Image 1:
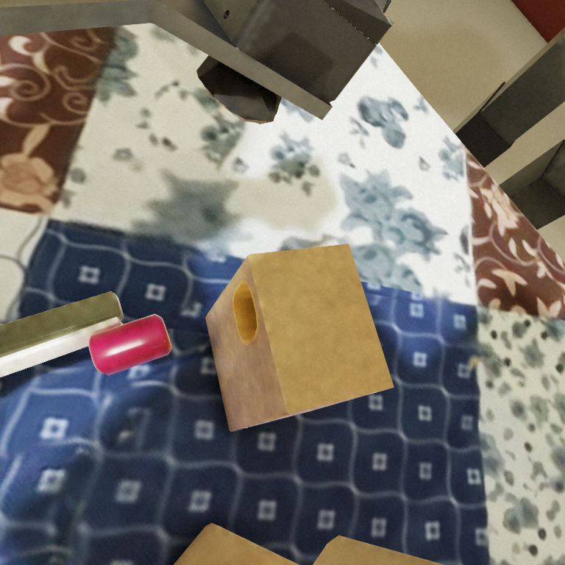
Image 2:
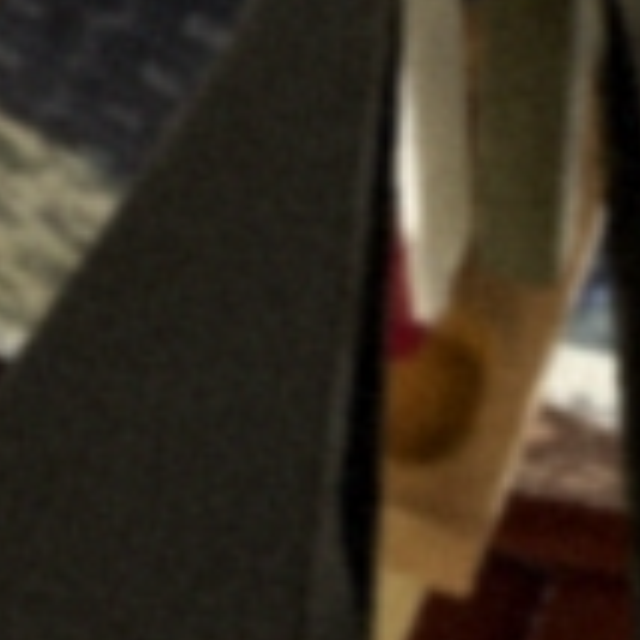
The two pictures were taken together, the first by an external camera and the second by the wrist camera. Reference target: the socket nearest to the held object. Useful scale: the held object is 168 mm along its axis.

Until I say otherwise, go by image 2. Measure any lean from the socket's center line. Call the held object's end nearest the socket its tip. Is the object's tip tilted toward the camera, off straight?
Yes.

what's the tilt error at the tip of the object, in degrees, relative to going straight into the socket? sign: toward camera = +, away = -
+14.3°

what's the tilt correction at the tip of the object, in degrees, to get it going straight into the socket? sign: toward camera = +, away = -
-14.3°

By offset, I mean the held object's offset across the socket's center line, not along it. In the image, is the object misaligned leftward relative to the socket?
Yes

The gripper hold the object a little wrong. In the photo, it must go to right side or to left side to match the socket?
Right side
